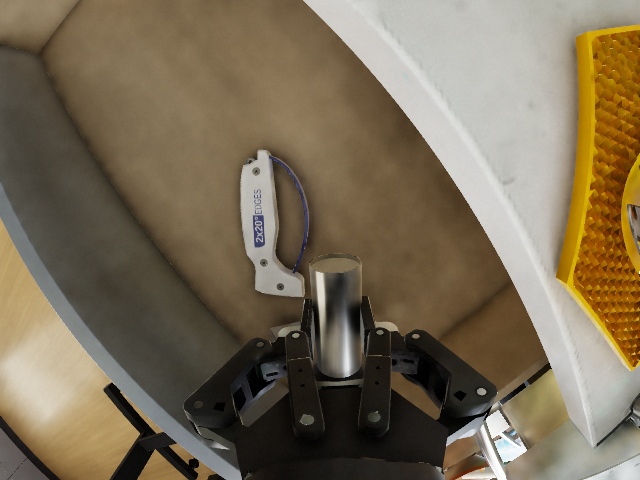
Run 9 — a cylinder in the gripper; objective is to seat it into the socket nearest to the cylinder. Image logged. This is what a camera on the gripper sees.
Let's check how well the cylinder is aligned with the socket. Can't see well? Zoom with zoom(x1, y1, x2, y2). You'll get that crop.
zoom(250, 220, 450, 420)
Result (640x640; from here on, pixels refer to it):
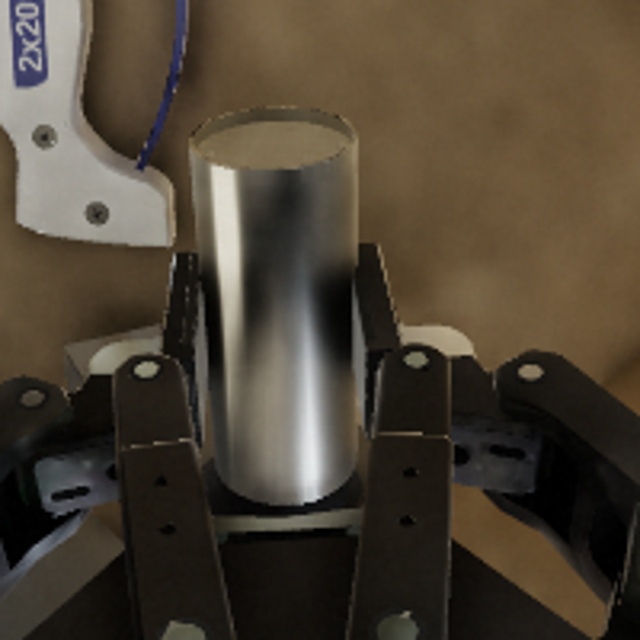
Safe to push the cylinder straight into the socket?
No. Swing the cylinder's tail end 5° away from the viewer, pivoting on its leading end. Shift the cylinder 3 mm to the left and 2 mm away from the viewer. Then push it straight in.
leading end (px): (286, 458)
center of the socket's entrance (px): (275, 486)
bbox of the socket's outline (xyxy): [200, 444, 351, 533]
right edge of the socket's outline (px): (351, 482)
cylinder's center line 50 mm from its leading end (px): (278, 265)
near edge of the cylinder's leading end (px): (288, 505)
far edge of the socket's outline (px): (274, 444)
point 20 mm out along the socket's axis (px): (272, 414)
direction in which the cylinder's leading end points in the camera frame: [0.06, 0.95, 0.31]
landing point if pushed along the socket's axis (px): (287, 490)
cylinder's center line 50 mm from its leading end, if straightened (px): (277, 254)
